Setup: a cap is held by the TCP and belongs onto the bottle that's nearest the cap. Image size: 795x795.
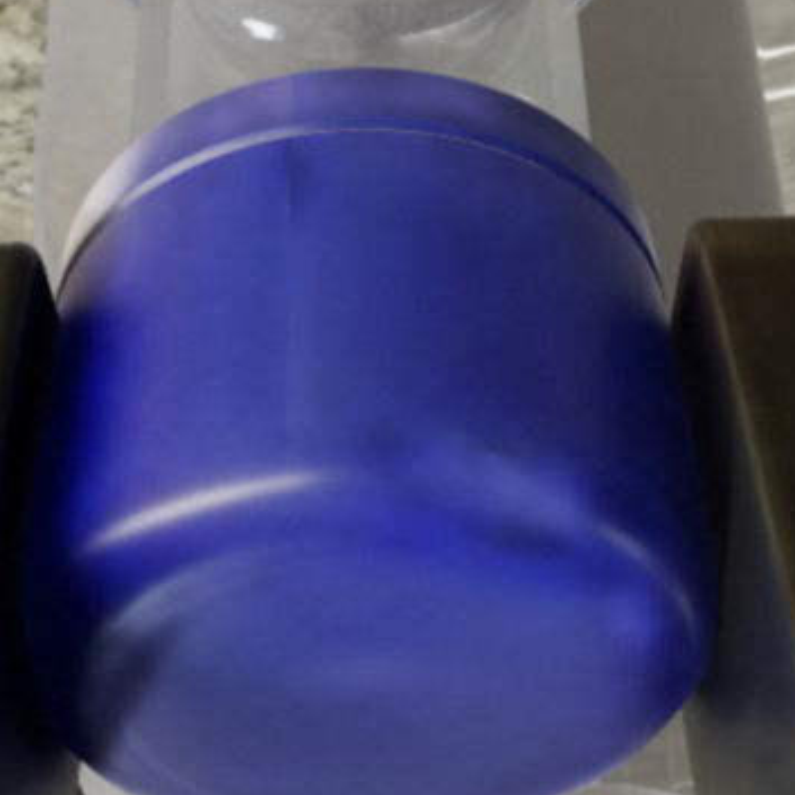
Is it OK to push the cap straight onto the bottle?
No. Tilt the cap's tail end 17° farther from the camera, pivoting on its leading end. Then push it straight on.
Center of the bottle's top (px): [362, 199]
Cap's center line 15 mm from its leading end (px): [368, 535]
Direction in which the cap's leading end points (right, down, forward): [-0.07, -0.68, 0.73]
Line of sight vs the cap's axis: 45°
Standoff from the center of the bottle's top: 6 mm
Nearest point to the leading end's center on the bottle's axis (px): [364, 298]
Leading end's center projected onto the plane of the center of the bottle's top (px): [361, 199]
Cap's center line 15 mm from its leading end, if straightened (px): [367, 579]
